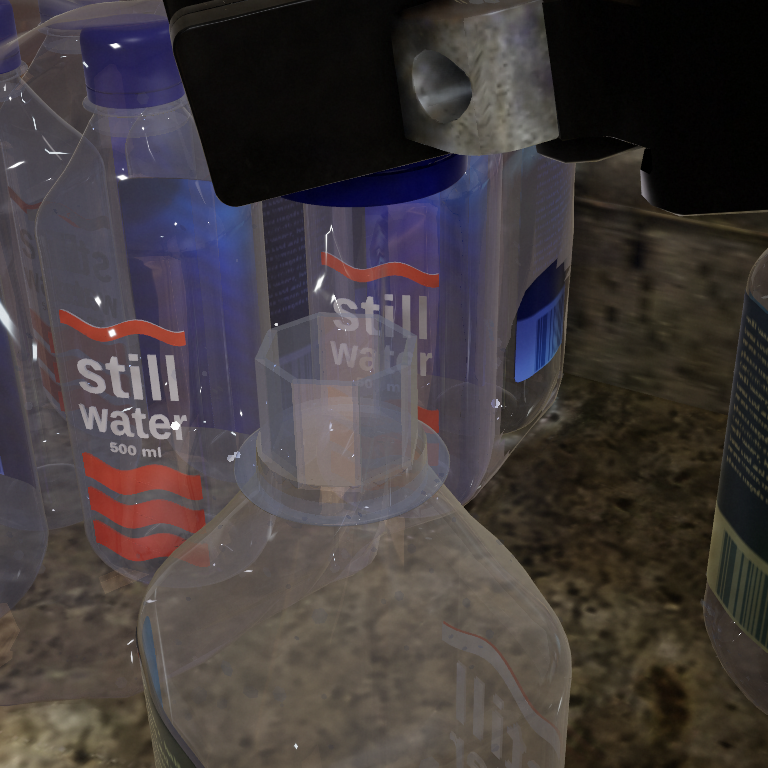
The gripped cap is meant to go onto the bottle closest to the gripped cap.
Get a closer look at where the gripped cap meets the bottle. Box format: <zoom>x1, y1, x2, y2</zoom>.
<zoom>80, 0, 520, 440</zoom>
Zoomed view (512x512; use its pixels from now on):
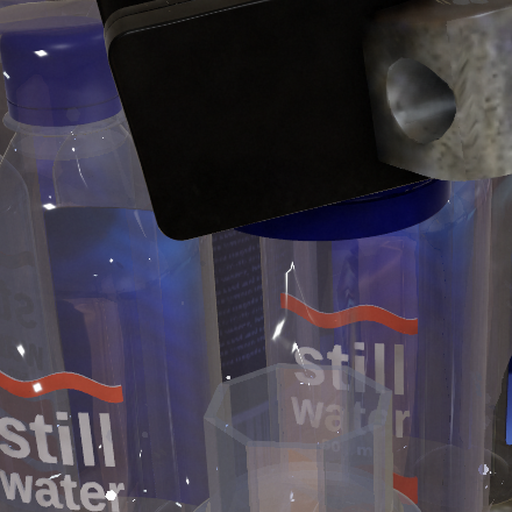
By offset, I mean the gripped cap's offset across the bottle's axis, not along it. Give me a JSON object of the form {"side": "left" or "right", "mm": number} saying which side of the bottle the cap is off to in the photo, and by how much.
{"side": "right", "mm": 4}
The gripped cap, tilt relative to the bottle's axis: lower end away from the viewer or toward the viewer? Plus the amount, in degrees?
1° away
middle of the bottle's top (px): (299, 403)
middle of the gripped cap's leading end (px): (323, 194)
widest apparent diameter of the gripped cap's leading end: 254 px
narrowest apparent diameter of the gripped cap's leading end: 89 px
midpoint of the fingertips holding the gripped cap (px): (121, 88)
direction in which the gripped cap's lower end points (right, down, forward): [0.02, 0.87, 0.50]
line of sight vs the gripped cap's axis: 70°
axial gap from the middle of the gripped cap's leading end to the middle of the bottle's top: 27 mm
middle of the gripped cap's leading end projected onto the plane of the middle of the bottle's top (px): (329, 401)
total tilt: 1°
